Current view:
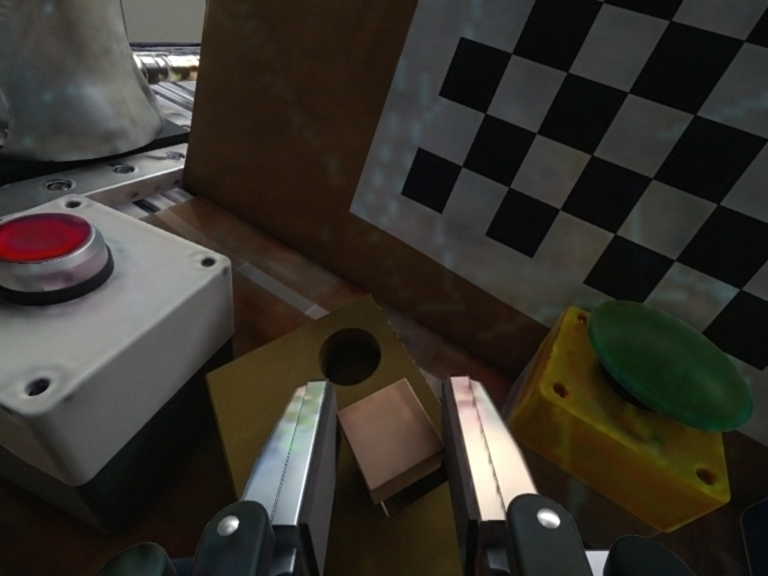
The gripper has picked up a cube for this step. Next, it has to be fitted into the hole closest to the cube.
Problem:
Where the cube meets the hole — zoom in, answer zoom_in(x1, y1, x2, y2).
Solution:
zoom_in(330, 330, 550, 550)
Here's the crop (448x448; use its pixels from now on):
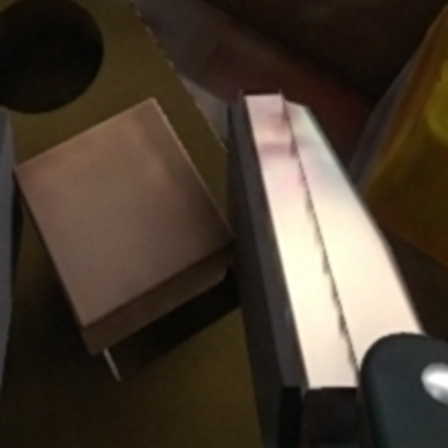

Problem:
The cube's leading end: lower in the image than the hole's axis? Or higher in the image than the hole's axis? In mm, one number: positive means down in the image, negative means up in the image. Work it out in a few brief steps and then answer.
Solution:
Leading end at [124, 246], hole at [149, 261]
Gap along the axis ≈ 4.8 mm
Pushed straight in, it lands at [127, 255]
Its miss has a component of 6.8 px up in the image
Scale that way ≈ 7.67 px/mm
Offset = 6.8 / 7.67 = 0.9 mm
Final answer: -0.9

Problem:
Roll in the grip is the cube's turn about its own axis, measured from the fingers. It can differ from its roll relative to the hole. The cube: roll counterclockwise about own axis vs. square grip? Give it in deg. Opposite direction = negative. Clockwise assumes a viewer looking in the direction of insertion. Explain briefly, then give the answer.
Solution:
Across its leading end, its midline runs from [58, 283] to [187, 211]
Square in the fingers, that would run from [52, 248] to [197, 244]
So it's rolled about 26° counterclockwise
Final answer: 26

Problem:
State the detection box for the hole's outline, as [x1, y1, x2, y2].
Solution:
[48, 156, 259, 382]

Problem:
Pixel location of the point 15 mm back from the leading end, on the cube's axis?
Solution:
[121, 214]

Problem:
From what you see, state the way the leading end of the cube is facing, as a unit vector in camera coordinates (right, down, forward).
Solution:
[0.04, 0.59, 0.81]

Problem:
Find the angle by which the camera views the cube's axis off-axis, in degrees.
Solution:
14°

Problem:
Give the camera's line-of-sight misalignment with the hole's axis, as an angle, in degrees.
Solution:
13°

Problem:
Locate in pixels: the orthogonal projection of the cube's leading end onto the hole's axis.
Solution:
[147, 253]

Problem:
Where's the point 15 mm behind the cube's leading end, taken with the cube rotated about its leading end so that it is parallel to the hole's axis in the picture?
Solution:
[112, 215]

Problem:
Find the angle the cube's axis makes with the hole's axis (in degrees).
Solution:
4°
